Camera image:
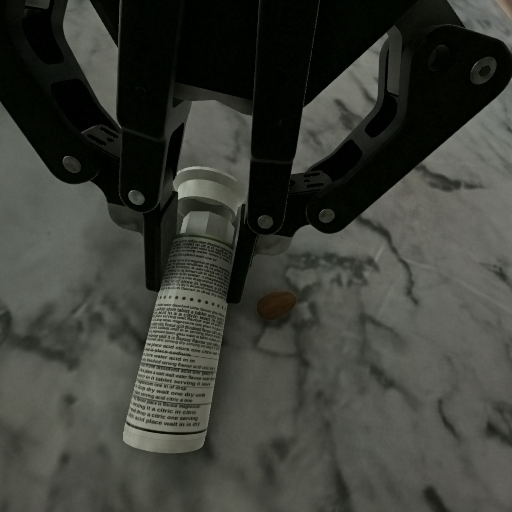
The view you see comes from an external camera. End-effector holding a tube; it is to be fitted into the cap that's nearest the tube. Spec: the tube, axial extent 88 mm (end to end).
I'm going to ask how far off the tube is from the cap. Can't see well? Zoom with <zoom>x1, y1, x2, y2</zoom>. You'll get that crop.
<zoom>100, 170, 360, 430</zoom>
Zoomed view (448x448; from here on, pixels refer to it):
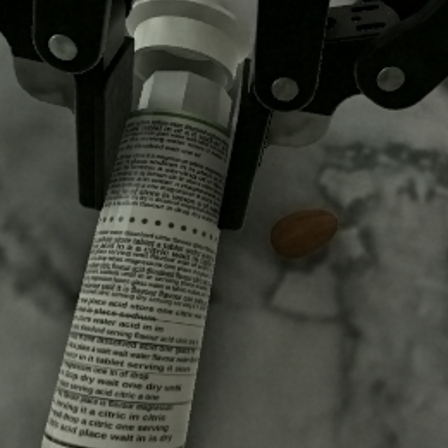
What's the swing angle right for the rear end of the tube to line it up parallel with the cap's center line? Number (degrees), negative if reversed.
1
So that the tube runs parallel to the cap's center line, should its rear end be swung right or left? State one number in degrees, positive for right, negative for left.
1
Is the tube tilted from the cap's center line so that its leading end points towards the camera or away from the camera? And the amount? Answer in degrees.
1 degree away
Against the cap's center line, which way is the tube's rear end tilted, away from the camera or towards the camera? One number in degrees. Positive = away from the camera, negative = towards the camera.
-1
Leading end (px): (188, 92)
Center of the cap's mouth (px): (181, 73)
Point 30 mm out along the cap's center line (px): (160, 178)
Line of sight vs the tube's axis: 64 degrees
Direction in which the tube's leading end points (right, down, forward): [0.13, -0.93, 0.35]
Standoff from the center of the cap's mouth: 4.9 mm
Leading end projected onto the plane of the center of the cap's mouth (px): (191, 76)
